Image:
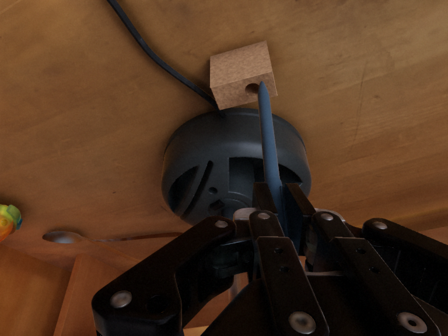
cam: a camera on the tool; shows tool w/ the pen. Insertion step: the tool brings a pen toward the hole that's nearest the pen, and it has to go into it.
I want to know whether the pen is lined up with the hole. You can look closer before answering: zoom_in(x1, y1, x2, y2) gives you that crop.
zoom_in(200, 40, 300, 140)
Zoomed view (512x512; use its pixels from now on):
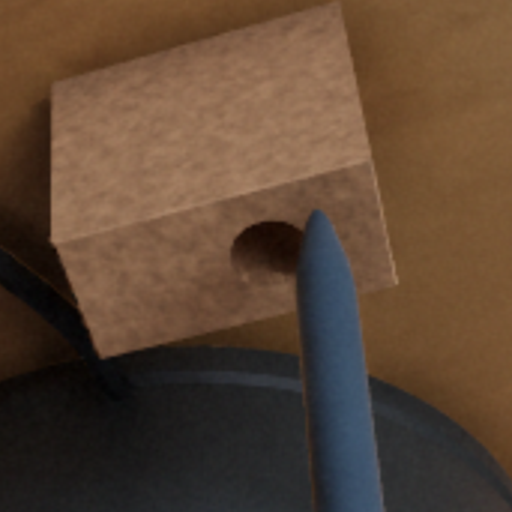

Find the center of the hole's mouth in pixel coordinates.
(269, 254)

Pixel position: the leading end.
(316, 214)

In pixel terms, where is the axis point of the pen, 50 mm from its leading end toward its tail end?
(343, 457)

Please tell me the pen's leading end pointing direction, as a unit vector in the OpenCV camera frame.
[0.01, -0.79, 0.61]

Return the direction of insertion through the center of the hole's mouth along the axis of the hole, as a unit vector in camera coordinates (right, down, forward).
[-0.02, -0.78, 0.63]

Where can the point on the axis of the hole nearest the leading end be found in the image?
(270, 266)

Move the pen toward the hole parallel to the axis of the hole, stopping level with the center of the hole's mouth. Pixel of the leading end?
(314, 202)

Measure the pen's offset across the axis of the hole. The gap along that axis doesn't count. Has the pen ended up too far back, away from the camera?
No

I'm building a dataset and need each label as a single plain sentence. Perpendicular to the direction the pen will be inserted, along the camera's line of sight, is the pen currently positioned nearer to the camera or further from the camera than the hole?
It is positioned nearer to the camera.

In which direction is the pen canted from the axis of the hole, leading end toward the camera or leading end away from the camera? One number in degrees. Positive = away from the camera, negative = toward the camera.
-1

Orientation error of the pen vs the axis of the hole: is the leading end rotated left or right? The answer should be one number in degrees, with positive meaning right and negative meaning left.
2

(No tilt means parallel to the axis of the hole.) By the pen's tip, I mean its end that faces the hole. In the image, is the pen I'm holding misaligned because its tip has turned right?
Yes
